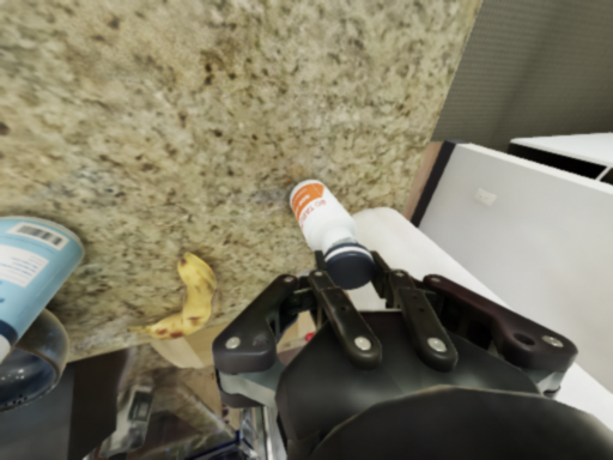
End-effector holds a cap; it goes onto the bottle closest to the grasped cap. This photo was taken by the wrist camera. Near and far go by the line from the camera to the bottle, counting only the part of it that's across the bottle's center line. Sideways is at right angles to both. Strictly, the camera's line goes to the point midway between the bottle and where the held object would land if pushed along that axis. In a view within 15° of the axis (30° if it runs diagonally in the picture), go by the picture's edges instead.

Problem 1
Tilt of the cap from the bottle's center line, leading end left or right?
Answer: Right
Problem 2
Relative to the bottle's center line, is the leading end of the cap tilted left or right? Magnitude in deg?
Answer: Right, 14°
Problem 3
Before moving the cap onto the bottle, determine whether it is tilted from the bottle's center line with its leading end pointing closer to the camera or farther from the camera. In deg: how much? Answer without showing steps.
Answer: Farther, 10°
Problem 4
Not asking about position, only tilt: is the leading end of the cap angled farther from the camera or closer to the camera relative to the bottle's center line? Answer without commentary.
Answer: Farther
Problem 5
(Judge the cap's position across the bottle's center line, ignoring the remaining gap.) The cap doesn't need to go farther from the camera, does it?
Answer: Yes, it does.
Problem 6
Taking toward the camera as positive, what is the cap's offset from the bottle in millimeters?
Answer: 6.4 mm
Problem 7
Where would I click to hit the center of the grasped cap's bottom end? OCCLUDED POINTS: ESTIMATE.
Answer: (346, 260)
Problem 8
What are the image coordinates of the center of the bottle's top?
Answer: (342, 251)
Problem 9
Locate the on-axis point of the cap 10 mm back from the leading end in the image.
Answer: (348, 270)
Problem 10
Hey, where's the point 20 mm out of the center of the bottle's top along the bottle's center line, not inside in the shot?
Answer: (352, 267)
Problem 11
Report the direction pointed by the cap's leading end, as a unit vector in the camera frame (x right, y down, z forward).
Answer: [0.00, -0.59, 0.81]
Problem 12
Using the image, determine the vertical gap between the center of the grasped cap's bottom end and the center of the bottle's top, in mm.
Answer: 15.6 mm
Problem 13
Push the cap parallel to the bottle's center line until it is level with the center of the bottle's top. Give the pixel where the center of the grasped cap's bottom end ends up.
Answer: (338, 248)
